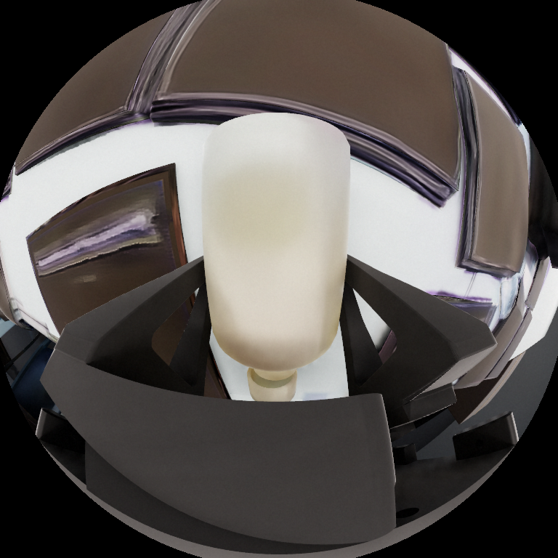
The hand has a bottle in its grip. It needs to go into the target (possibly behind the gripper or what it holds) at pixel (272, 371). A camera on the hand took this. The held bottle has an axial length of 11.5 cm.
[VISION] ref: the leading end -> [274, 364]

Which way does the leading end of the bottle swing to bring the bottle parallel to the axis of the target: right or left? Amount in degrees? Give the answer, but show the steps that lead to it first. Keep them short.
Leading end at [274, 364]
50 mm back along its center line: [275, 284]
If it were straight, that would be at [273, 285]
The difference has a component of 1.4 px right
At about 2.18 px/mm, that's 1.4 / 2.18 = 0.6 mm
Its rear end leans asin(0.6 / 50) = 1° that way, so its leading end points left
Answer: 1° right
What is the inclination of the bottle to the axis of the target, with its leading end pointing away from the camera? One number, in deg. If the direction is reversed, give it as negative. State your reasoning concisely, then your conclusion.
If it were straight, the bottle would be seen about 45° from end-on
It's seen about 45° from end-on
Its rear end leans 45 - 45 = 0°
Answer: 0
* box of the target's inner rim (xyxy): [249, 356, 294, 388]
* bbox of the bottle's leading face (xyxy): [252, 350, 296, 380]
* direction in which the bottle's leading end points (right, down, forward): [-0.01, 0.94, 0.34]
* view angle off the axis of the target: 43°
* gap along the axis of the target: 6.0 mm
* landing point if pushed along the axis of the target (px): [275, 371]
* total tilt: 1°
